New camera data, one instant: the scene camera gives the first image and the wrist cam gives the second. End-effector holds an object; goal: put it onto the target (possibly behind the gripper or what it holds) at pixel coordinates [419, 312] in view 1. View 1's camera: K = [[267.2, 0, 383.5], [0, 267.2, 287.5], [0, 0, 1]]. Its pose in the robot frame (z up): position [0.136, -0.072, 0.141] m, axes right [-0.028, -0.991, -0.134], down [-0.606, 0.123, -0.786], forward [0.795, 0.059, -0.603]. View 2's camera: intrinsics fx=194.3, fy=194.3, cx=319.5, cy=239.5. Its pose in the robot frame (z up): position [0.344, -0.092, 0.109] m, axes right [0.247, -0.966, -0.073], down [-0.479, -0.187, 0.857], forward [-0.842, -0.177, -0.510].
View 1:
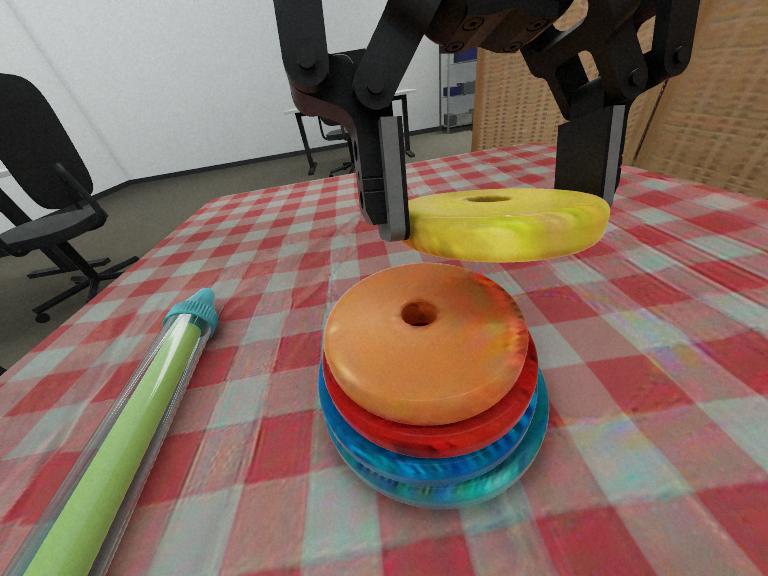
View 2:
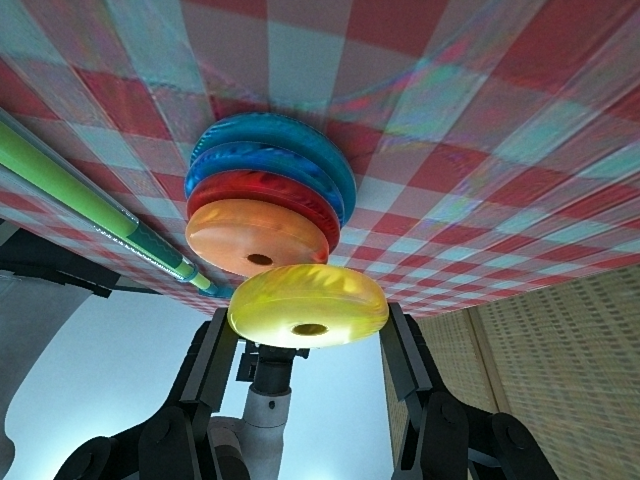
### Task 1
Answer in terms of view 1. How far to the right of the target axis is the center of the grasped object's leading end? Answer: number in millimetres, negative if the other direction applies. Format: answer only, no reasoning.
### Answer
27.4

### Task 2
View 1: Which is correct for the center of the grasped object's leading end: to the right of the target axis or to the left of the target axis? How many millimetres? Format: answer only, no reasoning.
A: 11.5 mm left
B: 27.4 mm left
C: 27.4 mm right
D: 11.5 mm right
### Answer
C

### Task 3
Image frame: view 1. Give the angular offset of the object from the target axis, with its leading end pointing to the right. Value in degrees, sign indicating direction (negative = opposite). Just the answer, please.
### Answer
0

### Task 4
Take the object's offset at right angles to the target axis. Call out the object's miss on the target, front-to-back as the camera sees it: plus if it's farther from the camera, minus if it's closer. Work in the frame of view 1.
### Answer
+23.2 mm

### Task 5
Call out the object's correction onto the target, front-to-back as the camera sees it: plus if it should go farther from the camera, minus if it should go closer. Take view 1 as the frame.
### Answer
-23.2 mm

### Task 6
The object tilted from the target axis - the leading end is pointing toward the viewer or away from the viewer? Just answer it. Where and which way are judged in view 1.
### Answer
toward

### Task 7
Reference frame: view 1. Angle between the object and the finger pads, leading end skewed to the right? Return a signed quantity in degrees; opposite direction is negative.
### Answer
0
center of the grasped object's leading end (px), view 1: [486, 234]
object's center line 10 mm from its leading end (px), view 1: [488, 209]
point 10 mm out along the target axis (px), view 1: [418, 295]
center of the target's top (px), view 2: [260, 260]
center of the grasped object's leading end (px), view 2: [309, 302]
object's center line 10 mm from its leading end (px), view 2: [309, 321]
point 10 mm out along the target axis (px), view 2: [256, 275]
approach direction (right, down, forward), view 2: [0.07, -0.86, 0.51]
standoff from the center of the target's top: 25.5 mm
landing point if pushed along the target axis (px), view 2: [314, 259]
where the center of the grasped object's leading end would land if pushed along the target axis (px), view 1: [481, 282]

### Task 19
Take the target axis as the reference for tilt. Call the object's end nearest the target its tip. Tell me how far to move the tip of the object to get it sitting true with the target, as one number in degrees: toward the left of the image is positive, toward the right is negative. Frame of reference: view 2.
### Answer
-4°

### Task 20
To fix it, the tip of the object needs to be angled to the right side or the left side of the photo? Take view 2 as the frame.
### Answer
It needs to be angled to the right side.
